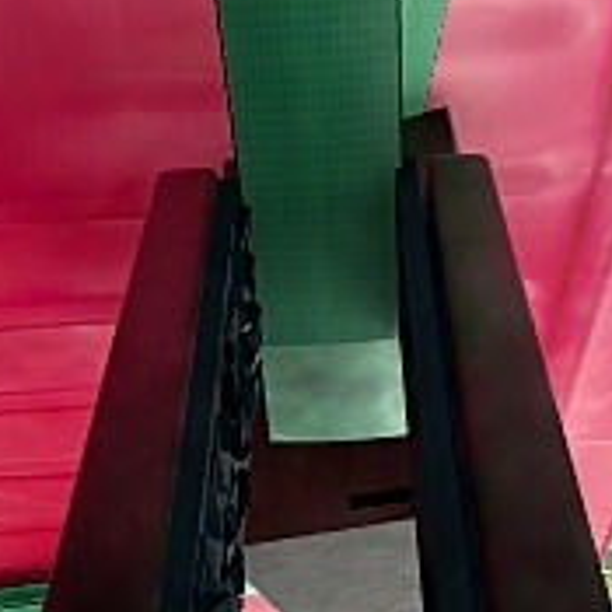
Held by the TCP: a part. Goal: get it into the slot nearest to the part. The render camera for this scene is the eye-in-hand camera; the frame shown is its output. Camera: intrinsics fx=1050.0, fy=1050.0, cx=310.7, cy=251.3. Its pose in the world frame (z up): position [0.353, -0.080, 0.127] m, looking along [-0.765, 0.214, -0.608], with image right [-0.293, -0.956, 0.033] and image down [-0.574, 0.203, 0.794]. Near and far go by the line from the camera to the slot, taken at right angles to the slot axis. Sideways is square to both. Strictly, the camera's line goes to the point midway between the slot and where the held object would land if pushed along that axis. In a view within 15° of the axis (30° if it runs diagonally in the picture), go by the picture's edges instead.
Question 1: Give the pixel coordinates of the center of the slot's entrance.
(407, 494)
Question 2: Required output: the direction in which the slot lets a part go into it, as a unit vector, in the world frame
[-1.00, 0.00, 0.00]
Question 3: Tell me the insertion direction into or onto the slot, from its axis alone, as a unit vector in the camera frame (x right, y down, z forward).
[0.29, 0.57, 0.77]
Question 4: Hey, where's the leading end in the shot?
(339, 436)
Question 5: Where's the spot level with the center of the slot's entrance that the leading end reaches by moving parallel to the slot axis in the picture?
(393, 522)
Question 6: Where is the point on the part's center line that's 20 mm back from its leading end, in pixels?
(329, 294)
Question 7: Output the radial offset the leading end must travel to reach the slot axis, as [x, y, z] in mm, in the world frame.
[0.0, -2.2, -3.6]
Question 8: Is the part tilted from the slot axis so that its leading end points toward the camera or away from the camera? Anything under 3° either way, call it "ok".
toward
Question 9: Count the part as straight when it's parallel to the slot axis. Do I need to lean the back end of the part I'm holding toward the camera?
Yes.
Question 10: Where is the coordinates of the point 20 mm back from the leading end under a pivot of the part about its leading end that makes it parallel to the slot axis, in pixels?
(284, 346)
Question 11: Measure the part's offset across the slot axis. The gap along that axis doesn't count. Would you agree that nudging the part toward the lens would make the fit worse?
Yes
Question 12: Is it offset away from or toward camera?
Toward
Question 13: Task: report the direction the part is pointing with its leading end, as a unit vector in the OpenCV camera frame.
[0.07, 0.82, 0.57]
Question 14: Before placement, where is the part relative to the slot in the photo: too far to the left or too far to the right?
It's too far to the left.
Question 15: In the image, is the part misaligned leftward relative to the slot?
Yes
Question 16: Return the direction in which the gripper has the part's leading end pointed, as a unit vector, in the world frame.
[-0.93, 0.22, 0.31]
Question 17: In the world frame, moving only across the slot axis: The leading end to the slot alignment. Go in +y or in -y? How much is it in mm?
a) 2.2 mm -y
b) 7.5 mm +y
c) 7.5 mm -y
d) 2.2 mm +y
a
